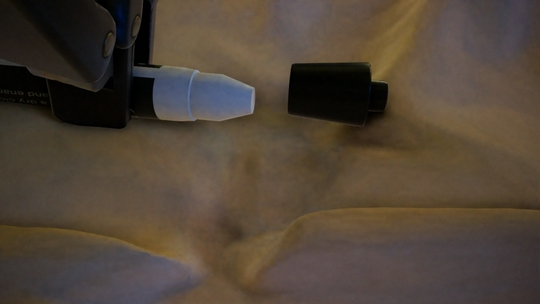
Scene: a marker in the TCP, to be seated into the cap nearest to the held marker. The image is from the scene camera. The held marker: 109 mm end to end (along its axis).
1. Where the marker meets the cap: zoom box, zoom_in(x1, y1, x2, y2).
zoom_in(90, 0, 340, 250)
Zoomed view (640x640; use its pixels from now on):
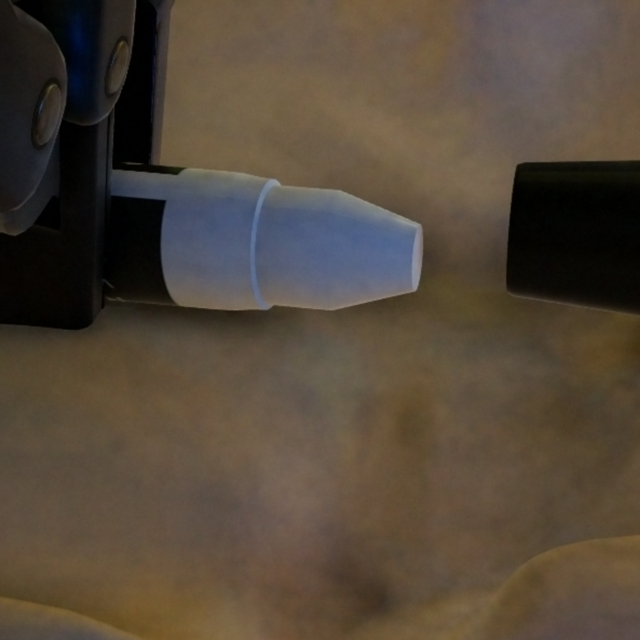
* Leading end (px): x=417, y=257
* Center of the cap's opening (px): x=512, y=229
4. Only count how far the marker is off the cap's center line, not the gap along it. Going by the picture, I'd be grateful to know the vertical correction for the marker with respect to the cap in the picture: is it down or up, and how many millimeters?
Up, 4.2 mm
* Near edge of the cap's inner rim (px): x=508, y=228
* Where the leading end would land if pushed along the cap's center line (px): x=508, y=264
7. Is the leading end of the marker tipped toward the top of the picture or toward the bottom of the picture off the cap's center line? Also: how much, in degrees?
Down, 1°
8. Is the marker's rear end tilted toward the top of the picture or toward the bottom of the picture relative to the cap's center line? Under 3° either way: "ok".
ok
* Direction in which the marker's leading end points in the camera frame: [0.99, 0.10, -0.10]
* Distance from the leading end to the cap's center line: 4.9 mm
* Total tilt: 1°
